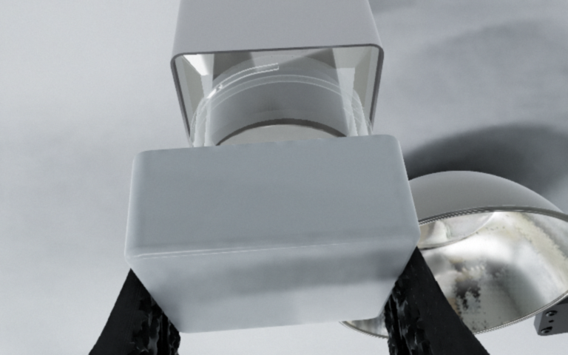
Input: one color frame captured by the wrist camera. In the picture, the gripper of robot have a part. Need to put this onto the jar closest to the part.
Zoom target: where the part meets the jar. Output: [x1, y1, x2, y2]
[60, 0, 410, 350]
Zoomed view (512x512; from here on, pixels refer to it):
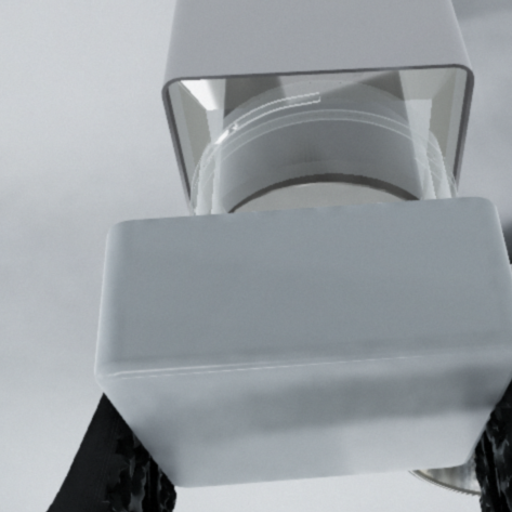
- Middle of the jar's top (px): [327, 261]
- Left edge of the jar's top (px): [193, 268]
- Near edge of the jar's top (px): [323, 160]
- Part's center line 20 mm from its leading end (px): [316, 406]
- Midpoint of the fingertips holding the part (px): [311, 328]
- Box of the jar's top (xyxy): [192, 160, 457, 337]
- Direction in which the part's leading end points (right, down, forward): [-0.08, -0.85, 0.52]
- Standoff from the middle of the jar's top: 11.7 mm
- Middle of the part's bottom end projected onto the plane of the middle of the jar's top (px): [306, 253]
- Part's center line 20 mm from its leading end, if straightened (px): [313, 398]
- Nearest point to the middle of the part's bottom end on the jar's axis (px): [330, 308]
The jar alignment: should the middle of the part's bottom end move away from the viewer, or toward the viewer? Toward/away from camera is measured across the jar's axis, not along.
Away
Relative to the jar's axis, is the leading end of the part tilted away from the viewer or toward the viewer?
Toward
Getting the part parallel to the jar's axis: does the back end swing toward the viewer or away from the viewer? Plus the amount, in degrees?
Toward, 10°
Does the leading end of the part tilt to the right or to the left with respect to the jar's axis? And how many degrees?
Left, 1°
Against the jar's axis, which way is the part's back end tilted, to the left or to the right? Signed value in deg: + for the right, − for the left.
1
